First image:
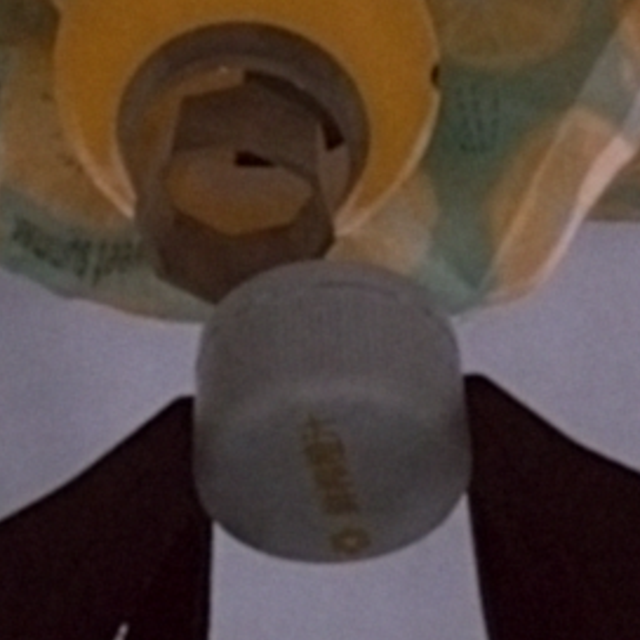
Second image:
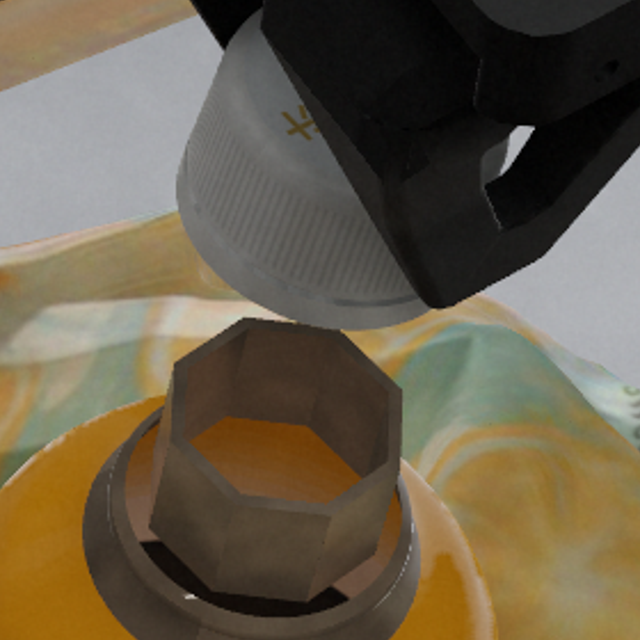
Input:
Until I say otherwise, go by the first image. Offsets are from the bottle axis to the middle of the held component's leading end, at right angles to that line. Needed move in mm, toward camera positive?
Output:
7.4 mm
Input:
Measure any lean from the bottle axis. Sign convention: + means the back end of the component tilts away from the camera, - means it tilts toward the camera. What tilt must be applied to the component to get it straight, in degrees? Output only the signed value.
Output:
-7
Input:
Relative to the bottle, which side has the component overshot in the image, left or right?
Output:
Right
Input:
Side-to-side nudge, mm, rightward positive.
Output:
-11.8 mm
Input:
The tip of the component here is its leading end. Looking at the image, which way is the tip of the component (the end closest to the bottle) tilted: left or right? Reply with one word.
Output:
left
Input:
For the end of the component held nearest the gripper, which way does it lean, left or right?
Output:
right
